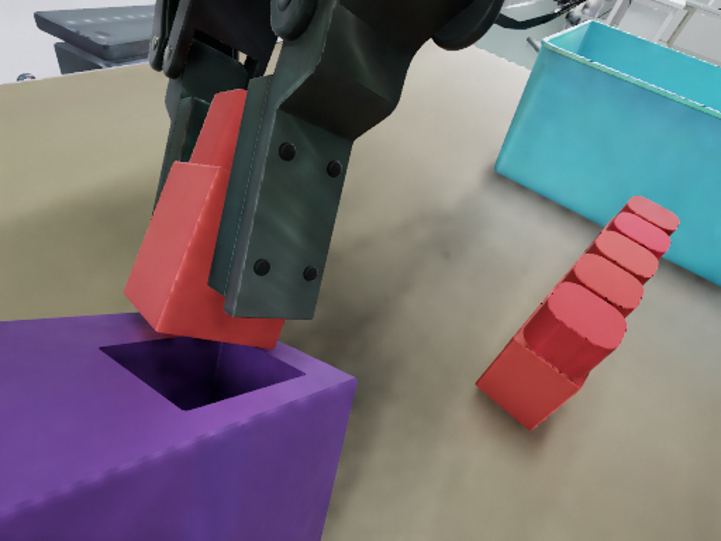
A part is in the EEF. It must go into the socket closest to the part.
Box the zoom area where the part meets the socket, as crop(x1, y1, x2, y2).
crop(60, 141, 460, 541)
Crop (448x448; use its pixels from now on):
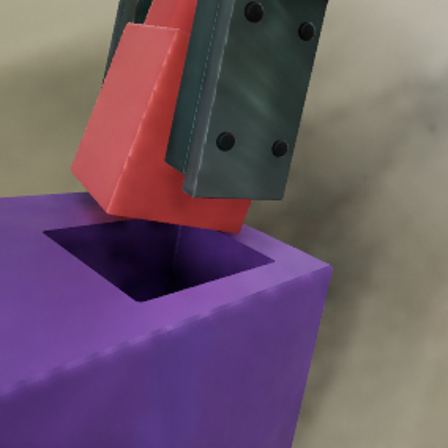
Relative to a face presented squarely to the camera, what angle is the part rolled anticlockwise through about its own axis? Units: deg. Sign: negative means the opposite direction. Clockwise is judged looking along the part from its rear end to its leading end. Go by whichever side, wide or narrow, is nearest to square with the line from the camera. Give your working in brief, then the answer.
Across its leading end, its midline runs from [85, 189] to [211, 212]
Square to the camera, that would run from [85, 181] to [218, 220]
So it's rolled about 26° anticlockwise
=> 26
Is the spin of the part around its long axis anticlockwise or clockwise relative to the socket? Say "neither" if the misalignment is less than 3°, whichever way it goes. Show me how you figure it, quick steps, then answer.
Across its leading end, its midline runs from [85, 189] to [211, 212]
Matched to the socket, that would run from [92, 195] to [203, 207]
So it's rolled about 14° clockwise
=> Clockwise
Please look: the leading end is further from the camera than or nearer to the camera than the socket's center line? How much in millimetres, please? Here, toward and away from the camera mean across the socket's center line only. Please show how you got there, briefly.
Leading end at [154, 202], socket at [165, 247]
Gap along the axis ≈ 3.4 mm
Pushed straight in, it lands at [152, 215]
Its miss has a component of 30.1 px further from the camera
Scale that way ≈ 1.61 px/mm
Offset = 30.1 / 1.61 = 18.7 mm
=> Further, 18.7 mm
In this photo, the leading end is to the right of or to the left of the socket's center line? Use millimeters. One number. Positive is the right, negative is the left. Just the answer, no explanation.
-4.0
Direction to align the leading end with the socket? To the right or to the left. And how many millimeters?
Right, 4.0 mm
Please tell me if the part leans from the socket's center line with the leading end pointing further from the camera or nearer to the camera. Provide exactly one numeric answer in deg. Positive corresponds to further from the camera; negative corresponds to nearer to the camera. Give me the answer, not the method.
-4
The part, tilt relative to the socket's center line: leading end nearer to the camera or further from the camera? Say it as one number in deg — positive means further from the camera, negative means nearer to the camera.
-4
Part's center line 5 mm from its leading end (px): [162, 182]
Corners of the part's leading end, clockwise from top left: [68, 169], [186, 194], [240, 234], [106, 214]
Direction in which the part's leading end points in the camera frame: [-0.35, 0.94, -0.01]
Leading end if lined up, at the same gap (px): [168, 231]
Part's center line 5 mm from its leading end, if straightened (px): [158, 182]
